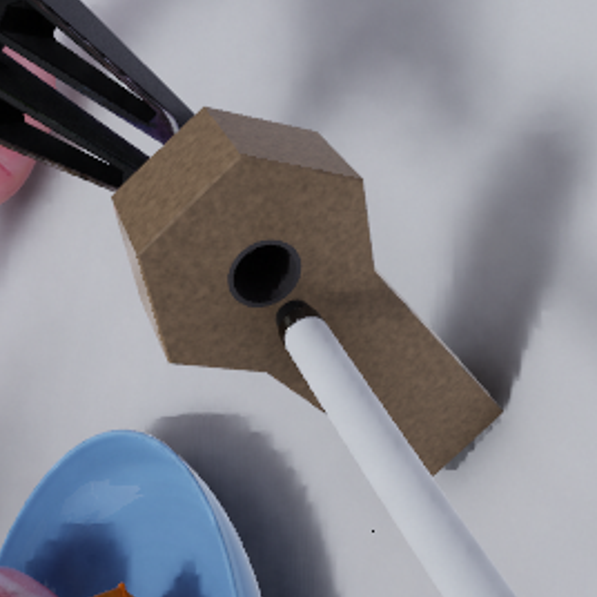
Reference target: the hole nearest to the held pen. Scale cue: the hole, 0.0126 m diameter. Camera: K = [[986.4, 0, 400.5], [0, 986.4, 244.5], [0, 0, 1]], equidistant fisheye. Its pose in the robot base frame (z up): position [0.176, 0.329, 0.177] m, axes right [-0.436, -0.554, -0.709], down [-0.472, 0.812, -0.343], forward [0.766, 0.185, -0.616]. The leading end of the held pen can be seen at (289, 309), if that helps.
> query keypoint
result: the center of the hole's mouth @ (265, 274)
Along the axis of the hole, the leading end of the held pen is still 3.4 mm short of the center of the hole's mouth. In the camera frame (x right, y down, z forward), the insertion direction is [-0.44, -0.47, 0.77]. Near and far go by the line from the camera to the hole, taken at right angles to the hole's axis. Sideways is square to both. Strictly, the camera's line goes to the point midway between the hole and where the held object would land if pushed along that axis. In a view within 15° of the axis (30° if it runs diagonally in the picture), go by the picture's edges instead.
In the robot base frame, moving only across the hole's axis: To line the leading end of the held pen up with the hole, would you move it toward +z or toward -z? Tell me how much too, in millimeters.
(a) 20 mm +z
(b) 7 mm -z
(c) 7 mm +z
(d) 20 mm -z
c

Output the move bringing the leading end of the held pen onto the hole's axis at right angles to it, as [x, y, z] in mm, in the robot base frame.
[0.0, -3.6, 6.9]

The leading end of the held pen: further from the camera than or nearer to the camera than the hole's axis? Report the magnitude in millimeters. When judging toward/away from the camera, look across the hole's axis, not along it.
Further, 8 mm

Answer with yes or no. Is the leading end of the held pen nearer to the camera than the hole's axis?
No

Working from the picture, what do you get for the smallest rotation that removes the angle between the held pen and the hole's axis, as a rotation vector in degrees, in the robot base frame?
[0, 1, 1]

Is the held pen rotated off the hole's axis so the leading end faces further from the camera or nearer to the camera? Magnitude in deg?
Nearer, 1°

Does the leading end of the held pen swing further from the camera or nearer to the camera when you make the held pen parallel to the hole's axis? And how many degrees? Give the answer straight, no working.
Further, 1°

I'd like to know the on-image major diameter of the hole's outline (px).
67 px

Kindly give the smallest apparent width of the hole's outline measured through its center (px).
53 px

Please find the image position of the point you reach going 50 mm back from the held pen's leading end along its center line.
(403, 483)

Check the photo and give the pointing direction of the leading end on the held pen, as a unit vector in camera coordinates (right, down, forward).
[-0.43, -0.49, 0.75]

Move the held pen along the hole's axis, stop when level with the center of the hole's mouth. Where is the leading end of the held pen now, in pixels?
(283, 300)

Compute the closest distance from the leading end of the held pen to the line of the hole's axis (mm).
8 mm
